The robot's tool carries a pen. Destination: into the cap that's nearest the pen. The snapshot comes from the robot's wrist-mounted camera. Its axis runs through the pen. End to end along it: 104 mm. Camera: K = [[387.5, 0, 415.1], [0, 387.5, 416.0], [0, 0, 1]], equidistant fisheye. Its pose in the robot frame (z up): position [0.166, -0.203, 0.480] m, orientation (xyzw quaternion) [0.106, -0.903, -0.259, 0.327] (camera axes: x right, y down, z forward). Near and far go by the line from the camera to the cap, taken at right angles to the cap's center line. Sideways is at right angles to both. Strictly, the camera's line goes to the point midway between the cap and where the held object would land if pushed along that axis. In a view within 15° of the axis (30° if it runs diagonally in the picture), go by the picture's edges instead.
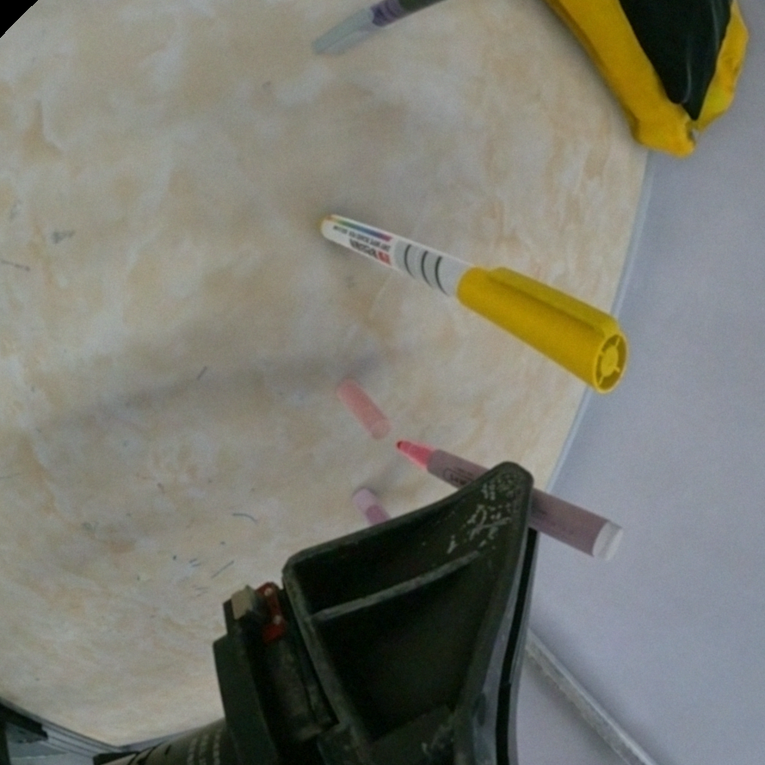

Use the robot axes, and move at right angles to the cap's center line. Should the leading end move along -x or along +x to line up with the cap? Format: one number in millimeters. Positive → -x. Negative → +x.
+2
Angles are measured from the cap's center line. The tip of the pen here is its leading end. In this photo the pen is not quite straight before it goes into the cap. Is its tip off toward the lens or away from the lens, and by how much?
Away from the lens, 11°
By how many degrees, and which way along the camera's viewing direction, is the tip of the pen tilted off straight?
11° away from the camera
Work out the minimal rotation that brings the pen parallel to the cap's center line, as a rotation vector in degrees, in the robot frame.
[-19, 1, 0]
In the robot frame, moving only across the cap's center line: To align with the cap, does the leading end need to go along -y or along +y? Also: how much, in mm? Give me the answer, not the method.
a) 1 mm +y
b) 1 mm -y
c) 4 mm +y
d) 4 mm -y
c
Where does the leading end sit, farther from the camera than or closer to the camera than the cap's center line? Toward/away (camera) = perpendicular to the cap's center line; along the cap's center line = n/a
Closer
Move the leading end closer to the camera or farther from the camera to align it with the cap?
Farther
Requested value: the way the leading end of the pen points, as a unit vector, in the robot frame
[0.01, 0.32, -0.95]
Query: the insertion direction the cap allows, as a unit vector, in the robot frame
[0.00, 0.00, -1.00]
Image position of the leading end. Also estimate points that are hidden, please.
(397, 443)
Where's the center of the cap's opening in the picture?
(381, 430)
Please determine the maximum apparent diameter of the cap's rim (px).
22
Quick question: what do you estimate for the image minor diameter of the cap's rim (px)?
15
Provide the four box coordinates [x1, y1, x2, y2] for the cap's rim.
[371, 420, 391, 439]
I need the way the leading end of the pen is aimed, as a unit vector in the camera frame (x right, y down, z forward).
[-0.63, -0.24, 0.74]
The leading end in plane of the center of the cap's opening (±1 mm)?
No
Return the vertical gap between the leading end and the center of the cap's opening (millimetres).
16
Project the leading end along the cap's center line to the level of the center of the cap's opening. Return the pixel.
(380, 423)
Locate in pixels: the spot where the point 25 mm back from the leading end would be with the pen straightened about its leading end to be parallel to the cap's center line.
(428, 478)
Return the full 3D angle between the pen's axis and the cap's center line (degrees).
19
